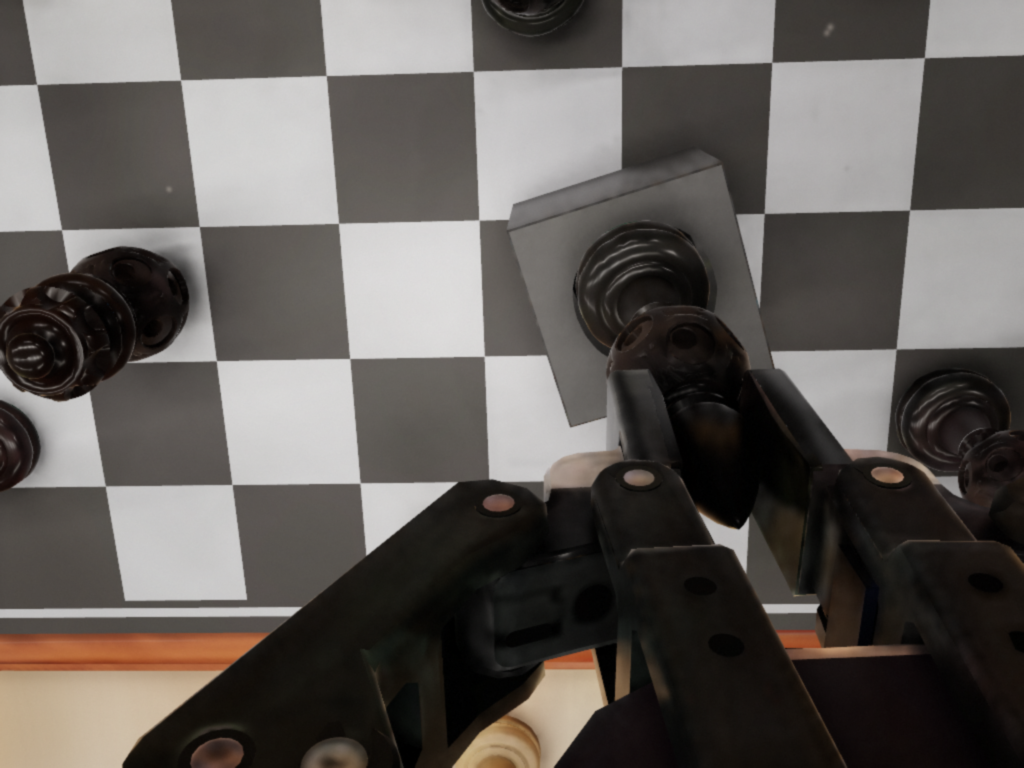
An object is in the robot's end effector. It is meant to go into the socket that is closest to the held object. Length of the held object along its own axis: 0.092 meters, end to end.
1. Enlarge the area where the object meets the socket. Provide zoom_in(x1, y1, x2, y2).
zoom_in(340, 150, 890, 700)
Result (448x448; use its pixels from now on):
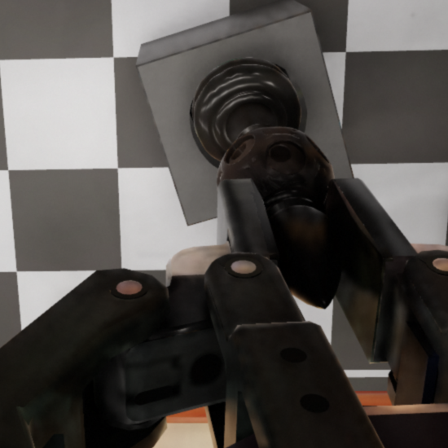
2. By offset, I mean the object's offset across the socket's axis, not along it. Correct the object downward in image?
Yes
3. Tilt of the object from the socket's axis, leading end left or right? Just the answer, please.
Left
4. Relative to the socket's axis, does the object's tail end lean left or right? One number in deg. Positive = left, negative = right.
-4
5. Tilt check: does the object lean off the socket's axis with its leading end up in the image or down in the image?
Up
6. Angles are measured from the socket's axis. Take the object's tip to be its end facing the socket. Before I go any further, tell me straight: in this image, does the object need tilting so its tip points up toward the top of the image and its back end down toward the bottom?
No
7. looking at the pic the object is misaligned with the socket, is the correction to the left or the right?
to the right
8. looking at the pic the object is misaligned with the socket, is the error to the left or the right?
to the left
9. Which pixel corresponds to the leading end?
(241, 105)
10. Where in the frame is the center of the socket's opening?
(248, 118)
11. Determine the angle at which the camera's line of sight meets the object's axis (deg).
26
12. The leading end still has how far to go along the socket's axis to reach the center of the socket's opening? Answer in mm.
Unclear when looking along the axis: roughly 0 to 19 mm. A look from the side would help.
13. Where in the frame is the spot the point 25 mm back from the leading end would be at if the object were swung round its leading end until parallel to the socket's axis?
(250, 126)
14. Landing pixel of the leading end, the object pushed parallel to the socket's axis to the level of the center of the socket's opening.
(240, 102)
